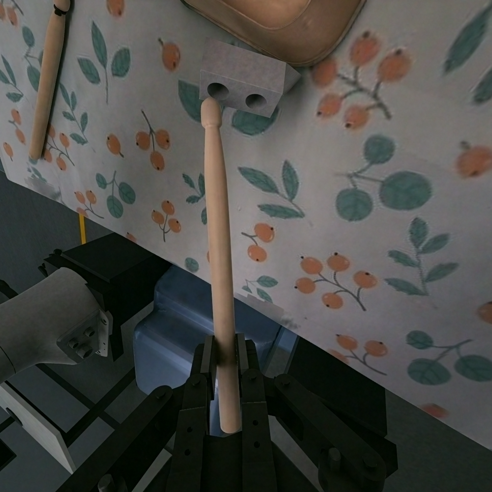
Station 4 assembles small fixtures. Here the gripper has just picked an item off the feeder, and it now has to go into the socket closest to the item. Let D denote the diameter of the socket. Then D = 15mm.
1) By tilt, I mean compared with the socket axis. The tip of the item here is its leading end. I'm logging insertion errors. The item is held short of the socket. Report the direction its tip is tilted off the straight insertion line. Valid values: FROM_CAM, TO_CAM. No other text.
TO_CAM
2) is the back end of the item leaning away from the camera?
yes
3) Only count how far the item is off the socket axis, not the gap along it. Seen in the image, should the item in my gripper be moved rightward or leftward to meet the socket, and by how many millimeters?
Rightward, 5 mm
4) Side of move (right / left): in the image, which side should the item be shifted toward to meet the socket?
Right
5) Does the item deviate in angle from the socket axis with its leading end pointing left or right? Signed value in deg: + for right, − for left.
-12
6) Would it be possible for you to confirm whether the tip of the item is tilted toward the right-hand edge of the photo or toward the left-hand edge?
It is tilted toward the left-hand edge.
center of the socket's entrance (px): [218, 91]
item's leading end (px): [210, 98]
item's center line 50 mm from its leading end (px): [214, 175]
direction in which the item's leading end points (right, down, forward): [-0.05, -0.99, -0.11]
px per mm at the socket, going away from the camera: 1.1
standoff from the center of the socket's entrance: 6 mm
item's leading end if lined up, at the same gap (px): [217, 99]
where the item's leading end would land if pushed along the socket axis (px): [211, 90]
